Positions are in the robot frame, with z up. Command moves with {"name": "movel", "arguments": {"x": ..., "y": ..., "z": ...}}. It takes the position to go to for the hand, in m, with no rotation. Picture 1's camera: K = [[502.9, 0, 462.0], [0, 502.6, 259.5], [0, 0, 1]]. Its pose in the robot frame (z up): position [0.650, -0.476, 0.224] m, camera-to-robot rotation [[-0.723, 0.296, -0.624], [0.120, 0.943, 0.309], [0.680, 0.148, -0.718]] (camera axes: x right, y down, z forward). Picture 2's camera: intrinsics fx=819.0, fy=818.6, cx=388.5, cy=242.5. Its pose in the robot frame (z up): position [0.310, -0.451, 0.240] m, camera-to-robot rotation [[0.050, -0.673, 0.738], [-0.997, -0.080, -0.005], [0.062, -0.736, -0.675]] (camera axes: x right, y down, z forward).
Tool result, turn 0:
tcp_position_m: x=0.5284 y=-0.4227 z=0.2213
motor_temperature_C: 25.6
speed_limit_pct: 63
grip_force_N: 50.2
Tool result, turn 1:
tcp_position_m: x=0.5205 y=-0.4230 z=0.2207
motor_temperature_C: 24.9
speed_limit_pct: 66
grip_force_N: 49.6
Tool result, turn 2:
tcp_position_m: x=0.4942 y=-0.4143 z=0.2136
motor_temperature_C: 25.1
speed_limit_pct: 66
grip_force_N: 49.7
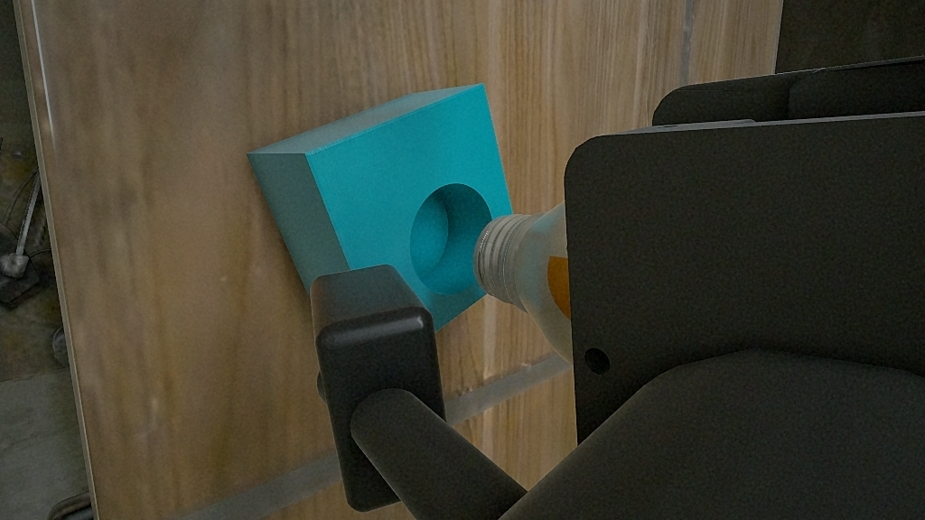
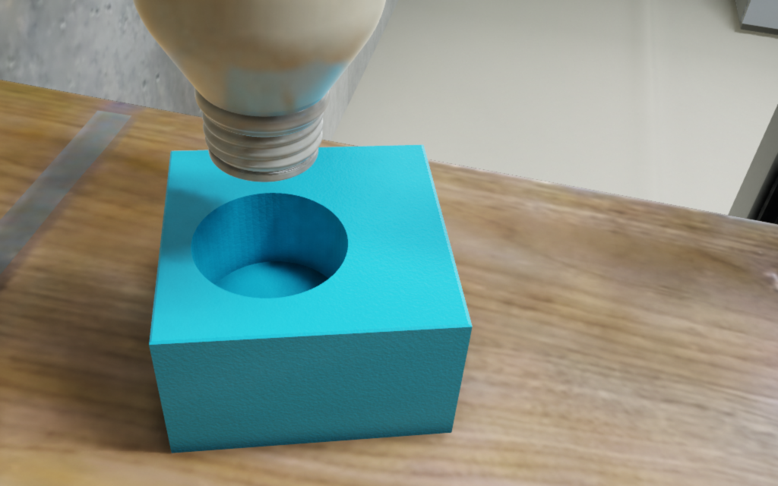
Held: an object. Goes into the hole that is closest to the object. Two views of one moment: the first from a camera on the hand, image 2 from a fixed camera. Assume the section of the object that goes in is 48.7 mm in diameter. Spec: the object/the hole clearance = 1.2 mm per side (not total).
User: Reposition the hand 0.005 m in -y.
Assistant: {"name": "movel", "arguments": {"x": 0.4942, "y": -0.4193, "z": 0.2136}}
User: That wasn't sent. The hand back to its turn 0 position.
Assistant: {"name": "movel", "arguments": {"x": 0.5284, "y": -0.4227, "z": 0.2213}}
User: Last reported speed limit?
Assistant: 66%
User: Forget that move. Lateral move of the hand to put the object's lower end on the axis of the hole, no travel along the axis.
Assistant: {"name": "movel", "arguments": {"x": 0.4897, "y": -0.4158, "z": 0.2136}}
